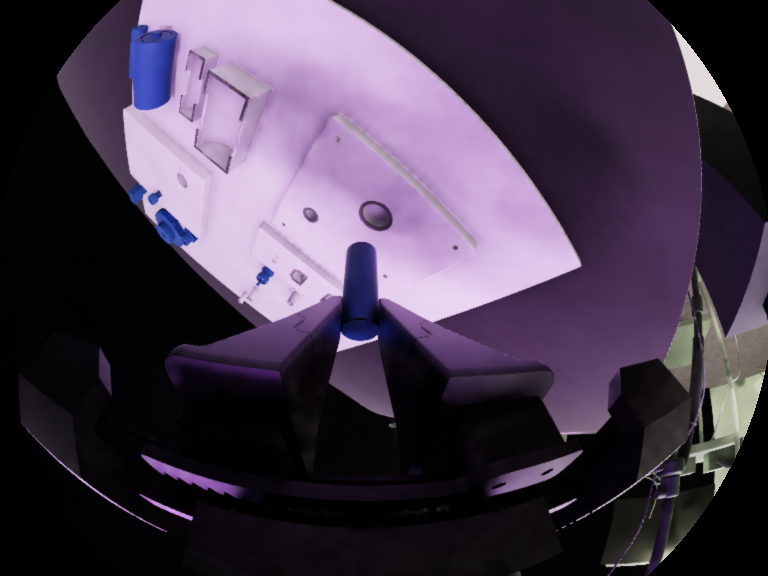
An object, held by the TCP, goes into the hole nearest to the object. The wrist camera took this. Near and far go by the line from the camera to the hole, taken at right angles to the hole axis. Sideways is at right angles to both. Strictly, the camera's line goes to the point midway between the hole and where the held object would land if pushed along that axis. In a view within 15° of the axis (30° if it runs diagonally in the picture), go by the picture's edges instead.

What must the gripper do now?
Swing the object's tail end 18 degrees left and 15 degrees away from the camera, pivoting on its leading end. Move the object 5 mm left and 1 mm towards the camera. Then slide it straight in.
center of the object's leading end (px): x=361, y=253
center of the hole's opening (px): x=375, y=216
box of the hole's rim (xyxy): [362, 204, 388, 227]
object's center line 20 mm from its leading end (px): x=360, y=279
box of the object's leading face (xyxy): [346, 241, 376, 264]
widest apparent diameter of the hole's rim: 28 px
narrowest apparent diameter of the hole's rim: 21 px
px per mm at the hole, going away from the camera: 1.2
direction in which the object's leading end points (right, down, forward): [-0.04, -0.72, 0.69]
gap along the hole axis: 29 mm
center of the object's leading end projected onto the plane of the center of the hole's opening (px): x=381, y=221
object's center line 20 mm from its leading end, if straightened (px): x=345, y=280
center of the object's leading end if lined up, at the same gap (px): x=354, y=247
